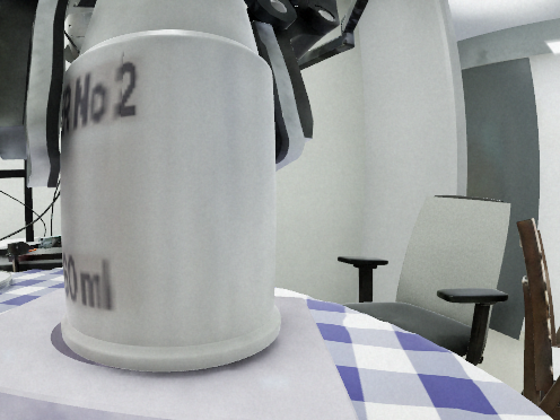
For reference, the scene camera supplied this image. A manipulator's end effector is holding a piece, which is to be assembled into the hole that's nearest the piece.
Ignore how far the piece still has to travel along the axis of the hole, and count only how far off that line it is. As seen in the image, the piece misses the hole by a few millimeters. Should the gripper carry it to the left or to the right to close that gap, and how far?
To the left, 2.7 mm
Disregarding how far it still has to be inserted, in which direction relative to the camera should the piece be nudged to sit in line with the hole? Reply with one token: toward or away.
away
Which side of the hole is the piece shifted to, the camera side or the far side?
The camera side, 3.4 mm.
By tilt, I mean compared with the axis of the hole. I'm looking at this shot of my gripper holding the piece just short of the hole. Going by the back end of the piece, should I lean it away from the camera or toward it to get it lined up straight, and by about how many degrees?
Away from the camera, 3°
